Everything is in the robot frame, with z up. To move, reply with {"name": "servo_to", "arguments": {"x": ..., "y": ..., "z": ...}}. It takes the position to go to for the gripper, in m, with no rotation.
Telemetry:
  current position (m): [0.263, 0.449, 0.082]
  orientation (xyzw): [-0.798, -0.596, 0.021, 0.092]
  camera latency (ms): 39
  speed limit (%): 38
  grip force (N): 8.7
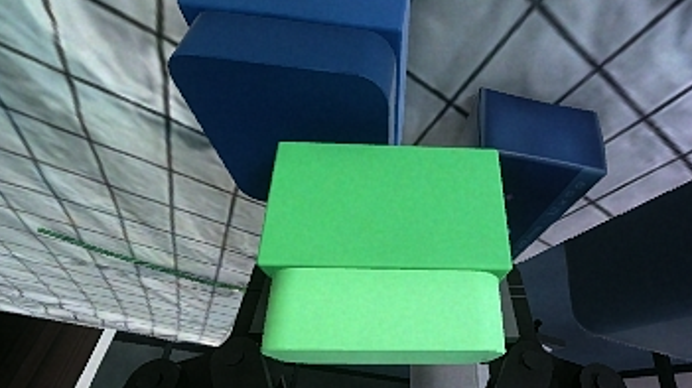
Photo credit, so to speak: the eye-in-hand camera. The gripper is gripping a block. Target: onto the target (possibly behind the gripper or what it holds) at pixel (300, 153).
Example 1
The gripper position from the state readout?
[0.263, 0.449, 0.082]
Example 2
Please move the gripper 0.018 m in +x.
{"name": "servo_to", "arguments": {"x": 0.281, "y": 0.449, "z": 0.082}}
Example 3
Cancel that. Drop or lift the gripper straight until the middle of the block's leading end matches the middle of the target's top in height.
{"name": "servo_to", "arguments": {"x": 0.263, "y": 0.449, "z": 0.076}}
